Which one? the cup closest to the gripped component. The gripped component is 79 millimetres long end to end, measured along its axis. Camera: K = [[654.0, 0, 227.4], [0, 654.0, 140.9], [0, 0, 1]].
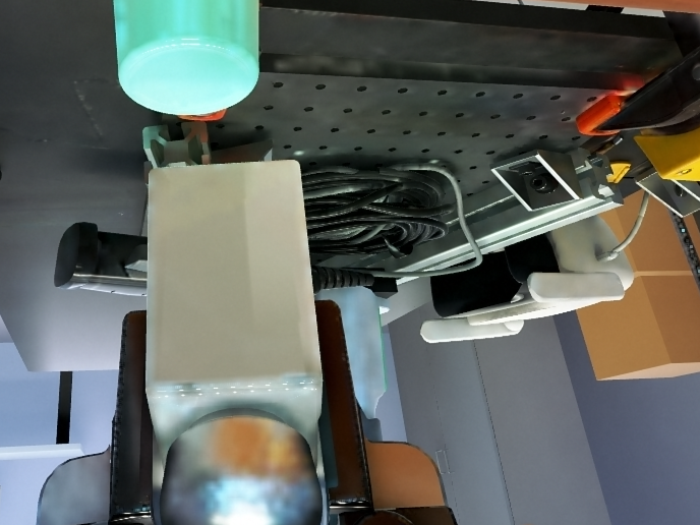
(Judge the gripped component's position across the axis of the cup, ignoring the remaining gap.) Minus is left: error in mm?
8.3 mm
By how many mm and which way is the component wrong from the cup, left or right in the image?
8.3 mm right
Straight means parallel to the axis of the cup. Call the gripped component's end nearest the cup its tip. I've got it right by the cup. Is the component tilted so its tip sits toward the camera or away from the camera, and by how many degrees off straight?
Tip away from the camera, 28°
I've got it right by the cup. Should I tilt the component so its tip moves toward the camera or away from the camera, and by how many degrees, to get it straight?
Tip toward the camera, 28°
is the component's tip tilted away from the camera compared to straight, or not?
yes
